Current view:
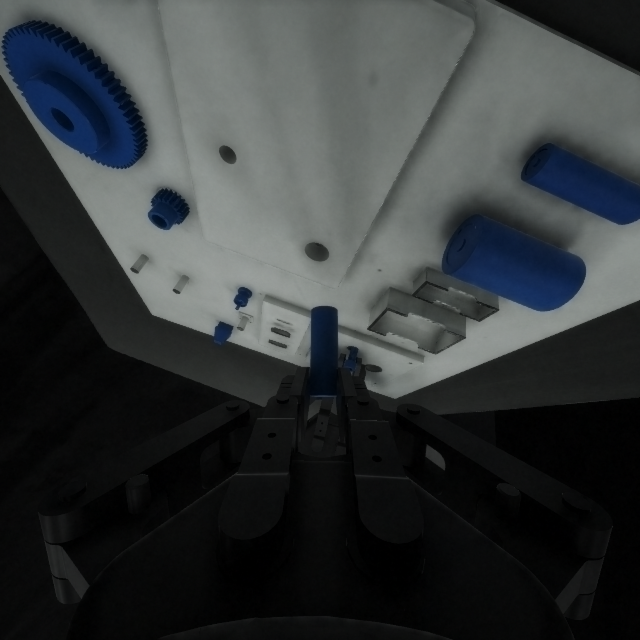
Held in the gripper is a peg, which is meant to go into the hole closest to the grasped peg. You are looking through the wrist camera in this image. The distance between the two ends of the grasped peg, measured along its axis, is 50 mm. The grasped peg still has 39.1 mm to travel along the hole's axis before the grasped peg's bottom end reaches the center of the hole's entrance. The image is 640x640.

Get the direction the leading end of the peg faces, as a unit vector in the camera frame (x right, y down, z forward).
[0.01, -0.96, 0.28]

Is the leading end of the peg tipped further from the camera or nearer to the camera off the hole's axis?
nearer

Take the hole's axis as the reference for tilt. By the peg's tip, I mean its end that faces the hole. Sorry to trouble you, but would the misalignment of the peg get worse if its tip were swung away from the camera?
No

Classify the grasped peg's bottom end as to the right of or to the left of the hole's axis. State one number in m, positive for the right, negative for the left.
+0.0162

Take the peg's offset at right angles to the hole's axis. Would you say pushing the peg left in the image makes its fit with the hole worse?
No

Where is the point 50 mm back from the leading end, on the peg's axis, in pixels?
[323, 395]

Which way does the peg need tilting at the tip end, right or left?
Right

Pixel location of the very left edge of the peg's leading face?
[311, 309]

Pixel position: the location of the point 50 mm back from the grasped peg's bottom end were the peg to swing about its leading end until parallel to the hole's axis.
[300, 389]

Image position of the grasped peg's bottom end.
[324, 309]

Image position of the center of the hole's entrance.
[316, 252]

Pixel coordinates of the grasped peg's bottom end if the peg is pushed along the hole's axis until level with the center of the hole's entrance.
[339, 262]
